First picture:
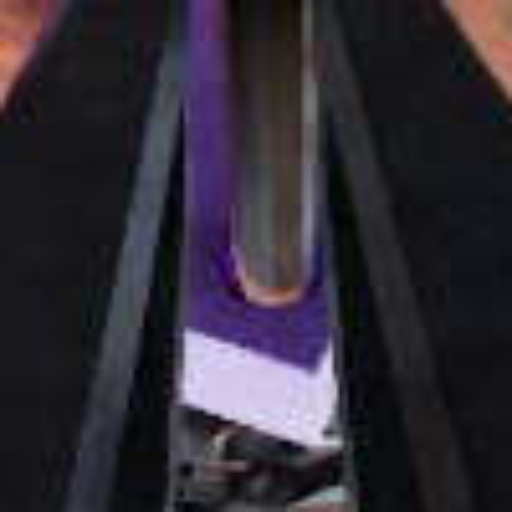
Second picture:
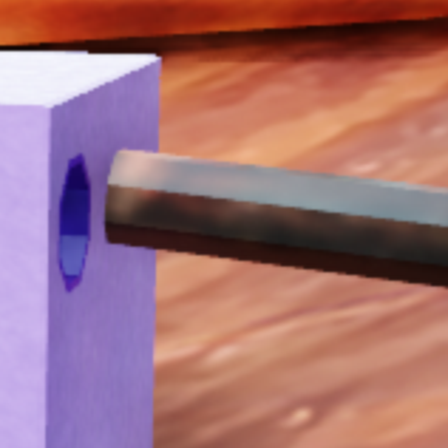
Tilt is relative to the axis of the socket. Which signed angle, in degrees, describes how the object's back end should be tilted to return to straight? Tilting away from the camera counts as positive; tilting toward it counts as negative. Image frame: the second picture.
-2°
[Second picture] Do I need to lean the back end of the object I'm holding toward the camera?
Yes.
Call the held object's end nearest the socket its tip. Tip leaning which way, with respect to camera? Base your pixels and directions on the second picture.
Toward the camera.
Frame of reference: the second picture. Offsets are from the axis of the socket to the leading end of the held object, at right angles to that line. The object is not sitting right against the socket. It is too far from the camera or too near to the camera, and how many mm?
Too near to the camera, by 2 mm.
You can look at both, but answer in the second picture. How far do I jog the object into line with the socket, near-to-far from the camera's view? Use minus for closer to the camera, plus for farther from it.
+2 mm
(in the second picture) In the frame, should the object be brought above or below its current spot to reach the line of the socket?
Below
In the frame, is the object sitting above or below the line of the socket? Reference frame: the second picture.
Above
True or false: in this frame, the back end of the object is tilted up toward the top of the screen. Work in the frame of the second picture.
False
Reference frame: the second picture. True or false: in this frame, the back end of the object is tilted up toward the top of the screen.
False
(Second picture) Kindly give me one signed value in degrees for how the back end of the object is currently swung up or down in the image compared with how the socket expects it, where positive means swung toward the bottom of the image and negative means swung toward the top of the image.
+4°
